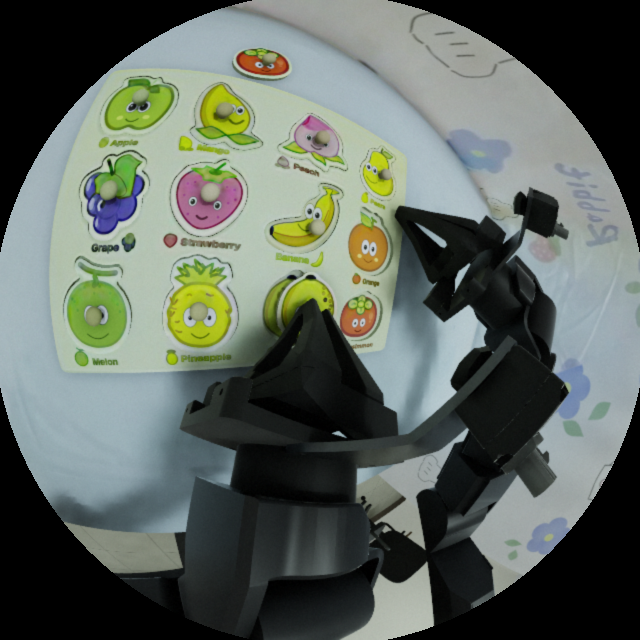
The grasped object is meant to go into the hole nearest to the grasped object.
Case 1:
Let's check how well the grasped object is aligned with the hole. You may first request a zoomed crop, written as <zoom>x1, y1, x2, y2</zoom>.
<zoom>220, 210, 370, 360</zoom>
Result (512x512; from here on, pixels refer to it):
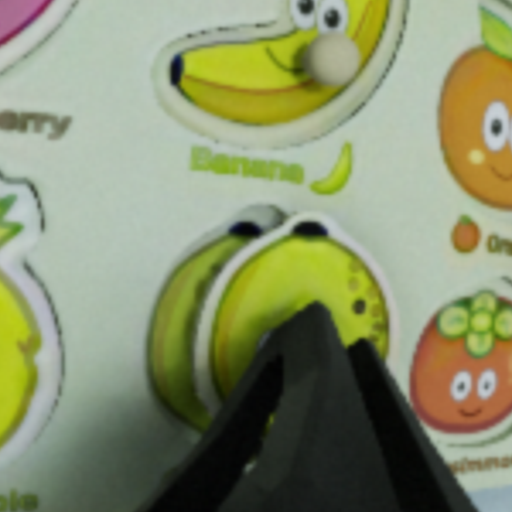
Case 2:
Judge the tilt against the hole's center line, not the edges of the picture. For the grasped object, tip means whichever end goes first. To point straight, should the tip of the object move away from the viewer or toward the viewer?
toward
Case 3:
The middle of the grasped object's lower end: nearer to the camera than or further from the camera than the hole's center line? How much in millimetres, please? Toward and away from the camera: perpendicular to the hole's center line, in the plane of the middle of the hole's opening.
further, 9.0 mm
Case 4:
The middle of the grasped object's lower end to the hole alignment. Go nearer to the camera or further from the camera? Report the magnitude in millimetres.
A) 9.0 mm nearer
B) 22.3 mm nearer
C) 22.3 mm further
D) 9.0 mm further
A
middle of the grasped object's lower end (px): (296, 344)
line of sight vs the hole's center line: 28.6°
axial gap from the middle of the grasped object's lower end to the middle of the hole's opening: 3.8 mm
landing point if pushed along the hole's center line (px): (288, 341)
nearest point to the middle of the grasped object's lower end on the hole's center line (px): (258, 343)
